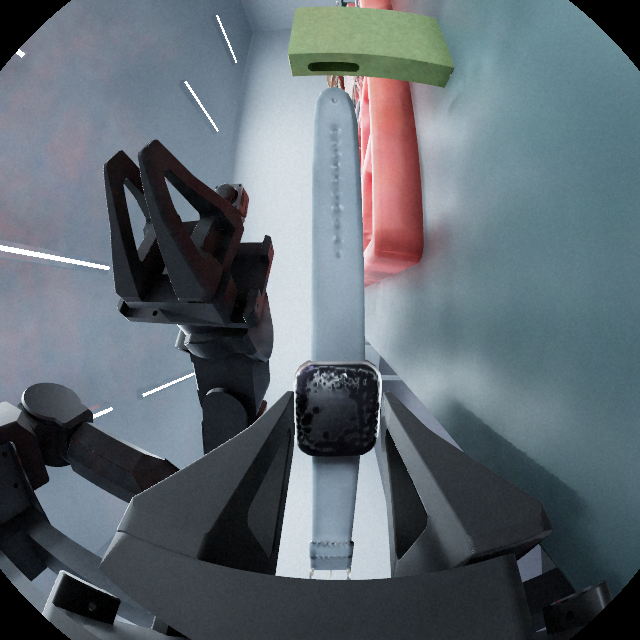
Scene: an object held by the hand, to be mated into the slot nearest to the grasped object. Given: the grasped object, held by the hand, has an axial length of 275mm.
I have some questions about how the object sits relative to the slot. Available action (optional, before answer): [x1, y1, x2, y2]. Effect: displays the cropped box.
[230, 20, 420, 210]
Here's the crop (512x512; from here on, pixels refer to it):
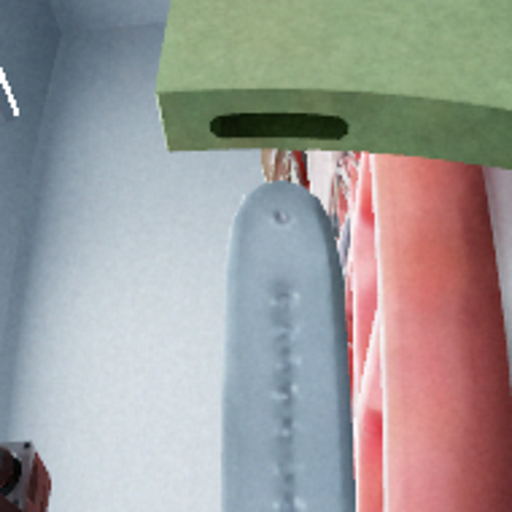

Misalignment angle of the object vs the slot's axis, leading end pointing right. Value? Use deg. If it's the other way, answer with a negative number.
-2

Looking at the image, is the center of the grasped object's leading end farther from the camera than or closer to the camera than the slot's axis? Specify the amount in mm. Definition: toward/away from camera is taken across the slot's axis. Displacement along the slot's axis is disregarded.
farther, 11 mm

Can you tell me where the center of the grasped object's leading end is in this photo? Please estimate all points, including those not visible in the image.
(280, 184)

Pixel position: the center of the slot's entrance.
(279, 125)

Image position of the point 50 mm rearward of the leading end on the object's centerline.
(285, 395)

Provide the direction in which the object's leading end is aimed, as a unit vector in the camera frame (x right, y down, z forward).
[0.00, -1.00, -0.03]

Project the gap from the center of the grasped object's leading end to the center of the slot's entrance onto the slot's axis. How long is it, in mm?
6 mm

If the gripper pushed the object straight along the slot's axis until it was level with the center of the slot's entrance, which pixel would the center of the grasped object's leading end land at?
(281, 165)
